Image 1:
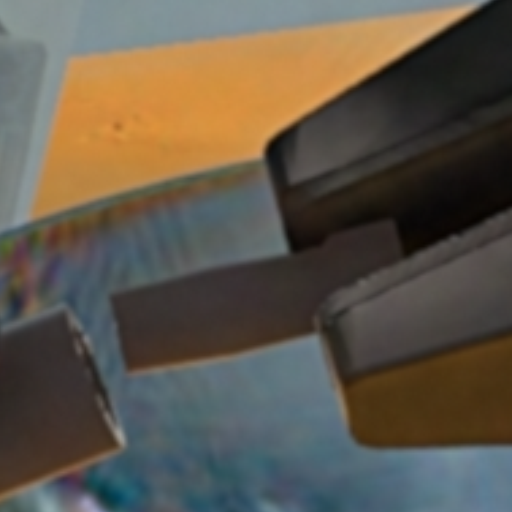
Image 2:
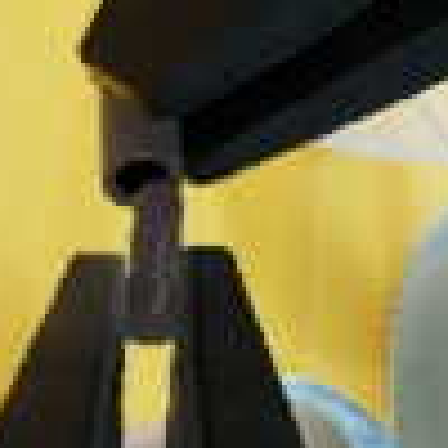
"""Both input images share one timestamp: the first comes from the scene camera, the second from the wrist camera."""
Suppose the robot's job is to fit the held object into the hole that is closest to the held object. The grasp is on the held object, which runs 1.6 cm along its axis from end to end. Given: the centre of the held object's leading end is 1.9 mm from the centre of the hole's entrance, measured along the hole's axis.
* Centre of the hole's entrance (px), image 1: [94, 376]
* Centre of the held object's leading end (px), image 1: [117, 334]
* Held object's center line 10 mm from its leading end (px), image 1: [295, 295]
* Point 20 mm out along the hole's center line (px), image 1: [436, 245]
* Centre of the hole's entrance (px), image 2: [142, 181]
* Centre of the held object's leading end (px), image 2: [160, 194]
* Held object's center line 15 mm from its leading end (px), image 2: [148, 320]
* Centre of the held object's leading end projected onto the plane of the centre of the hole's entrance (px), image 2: [159, 181]
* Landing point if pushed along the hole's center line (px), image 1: [83, 347]
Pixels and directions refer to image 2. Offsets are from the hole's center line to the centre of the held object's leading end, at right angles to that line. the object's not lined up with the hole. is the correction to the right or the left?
to the left
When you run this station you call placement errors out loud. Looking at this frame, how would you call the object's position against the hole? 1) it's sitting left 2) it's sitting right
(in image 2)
2
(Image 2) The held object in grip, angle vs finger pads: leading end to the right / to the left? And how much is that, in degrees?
Right, 3°
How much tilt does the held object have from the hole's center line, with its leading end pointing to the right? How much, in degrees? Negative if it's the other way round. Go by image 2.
7
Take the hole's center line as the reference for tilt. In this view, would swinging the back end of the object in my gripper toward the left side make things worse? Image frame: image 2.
Yes
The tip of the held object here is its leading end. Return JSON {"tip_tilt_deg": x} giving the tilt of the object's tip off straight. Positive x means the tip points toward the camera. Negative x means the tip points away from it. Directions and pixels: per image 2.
{"tip_tilt_deg": 8}
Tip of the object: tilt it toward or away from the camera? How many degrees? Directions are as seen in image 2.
Away, 8°
